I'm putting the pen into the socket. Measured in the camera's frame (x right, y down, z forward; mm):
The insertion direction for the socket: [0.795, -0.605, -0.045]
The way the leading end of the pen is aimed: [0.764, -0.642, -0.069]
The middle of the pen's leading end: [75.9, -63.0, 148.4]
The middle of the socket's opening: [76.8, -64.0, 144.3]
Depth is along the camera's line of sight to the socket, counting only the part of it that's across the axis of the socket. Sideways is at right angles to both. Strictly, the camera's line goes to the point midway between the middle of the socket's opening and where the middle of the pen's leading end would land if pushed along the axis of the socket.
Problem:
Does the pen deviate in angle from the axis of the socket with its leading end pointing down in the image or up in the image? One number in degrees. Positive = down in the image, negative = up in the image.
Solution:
-3
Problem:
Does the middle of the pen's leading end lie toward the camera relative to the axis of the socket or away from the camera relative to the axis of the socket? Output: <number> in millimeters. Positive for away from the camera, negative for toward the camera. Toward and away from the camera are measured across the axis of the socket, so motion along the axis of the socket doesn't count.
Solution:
4.0
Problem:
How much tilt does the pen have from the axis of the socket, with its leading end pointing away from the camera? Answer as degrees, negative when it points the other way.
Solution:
-1
